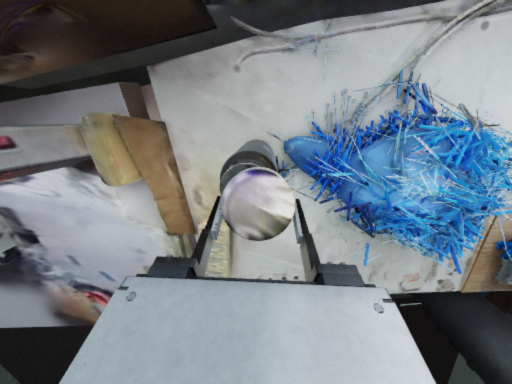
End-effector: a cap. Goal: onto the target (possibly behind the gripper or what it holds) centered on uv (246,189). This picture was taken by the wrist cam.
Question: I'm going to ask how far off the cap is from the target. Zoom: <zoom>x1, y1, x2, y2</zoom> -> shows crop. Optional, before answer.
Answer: <zoom>180, 120, 320, 260</zoom>
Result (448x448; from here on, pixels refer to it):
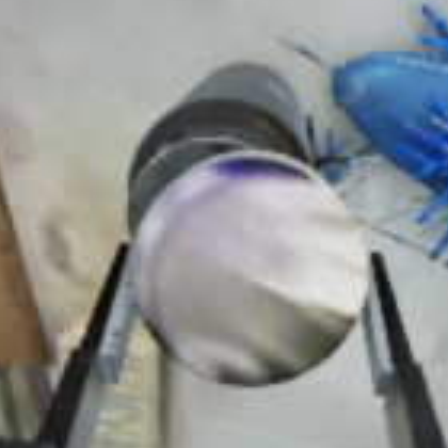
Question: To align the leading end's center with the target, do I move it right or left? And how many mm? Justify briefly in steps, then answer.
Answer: Leading end at (250, 254), target at (212, 222)
Gap along the axis ≈ 10.1 mm
Pushed straight on, it lands at (252, 243)
Its miss has a component of 44.1 px right
Scale that way ≈ 2.93 px/mm
Offset = 44.1 / 2.93 = 15.1 mm
=> left, 15.1 mm
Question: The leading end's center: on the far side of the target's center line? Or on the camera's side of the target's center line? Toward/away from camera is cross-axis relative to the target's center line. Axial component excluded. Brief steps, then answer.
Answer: Leading end at (250, 254), target at (212, 222)
Gap along the axis ≈ 10.1 mm
Pushed straight on, it lands at (252, 243)
Its miss has a component of 11.4 px away from the camera
Scale that way ≈ 2.72 px/mm
Offset = 11.4 / 2.72 = 4.2 mm
=> far side
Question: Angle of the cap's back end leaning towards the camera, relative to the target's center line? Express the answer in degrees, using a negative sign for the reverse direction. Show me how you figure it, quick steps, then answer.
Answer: If it were straight, the cap would be seen about 23° from end-on
It's seen about 15° from end-on
Its back end leans 23 - 15 = 8° towards the camera, so its leading end points away from the camera
=> 8
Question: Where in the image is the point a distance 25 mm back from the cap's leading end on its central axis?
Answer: (247, 277)
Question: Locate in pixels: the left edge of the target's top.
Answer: (126, 202)
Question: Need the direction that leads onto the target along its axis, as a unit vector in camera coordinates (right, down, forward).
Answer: [0.06, -0.35, 0.93]
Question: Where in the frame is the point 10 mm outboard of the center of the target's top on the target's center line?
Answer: (208, 232)
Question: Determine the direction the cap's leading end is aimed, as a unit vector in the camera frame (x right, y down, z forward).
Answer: [0.05, -0.22, 0.97]
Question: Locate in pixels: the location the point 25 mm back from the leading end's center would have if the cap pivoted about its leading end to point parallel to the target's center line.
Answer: (246, 289)
